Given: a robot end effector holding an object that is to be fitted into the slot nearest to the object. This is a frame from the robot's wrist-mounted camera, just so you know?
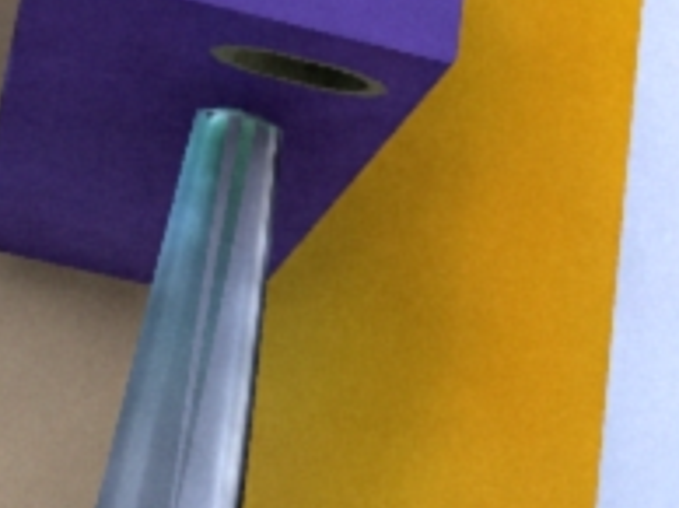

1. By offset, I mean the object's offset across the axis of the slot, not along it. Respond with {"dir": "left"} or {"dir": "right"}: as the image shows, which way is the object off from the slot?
{"dir": "left"}

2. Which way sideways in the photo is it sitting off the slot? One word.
left

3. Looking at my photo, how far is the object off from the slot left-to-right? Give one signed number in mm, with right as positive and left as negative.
-4 mm

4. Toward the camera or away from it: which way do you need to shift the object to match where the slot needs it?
Toward
